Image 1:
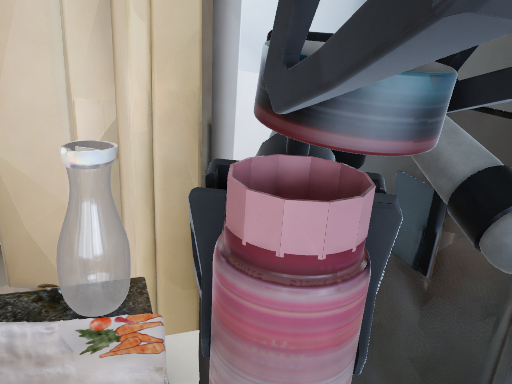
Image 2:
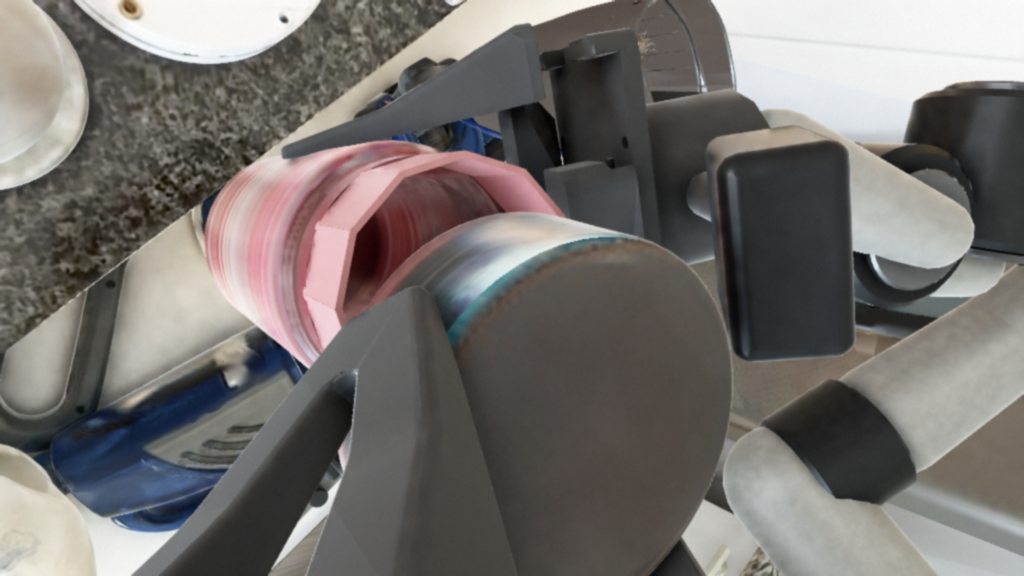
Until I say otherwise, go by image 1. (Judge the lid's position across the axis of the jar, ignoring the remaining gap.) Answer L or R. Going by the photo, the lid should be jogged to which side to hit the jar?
L
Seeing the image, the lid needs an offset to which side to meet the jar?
The left
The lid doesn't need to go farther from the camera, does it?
Yes, it does.
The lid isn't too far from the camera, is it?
No, it isn't.
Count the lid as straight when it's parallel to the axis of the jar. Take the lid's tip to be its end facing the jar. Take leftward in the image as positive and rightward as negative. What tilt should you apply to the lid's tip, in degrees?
-4°
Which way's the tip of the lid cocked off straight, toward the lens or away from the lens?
Away
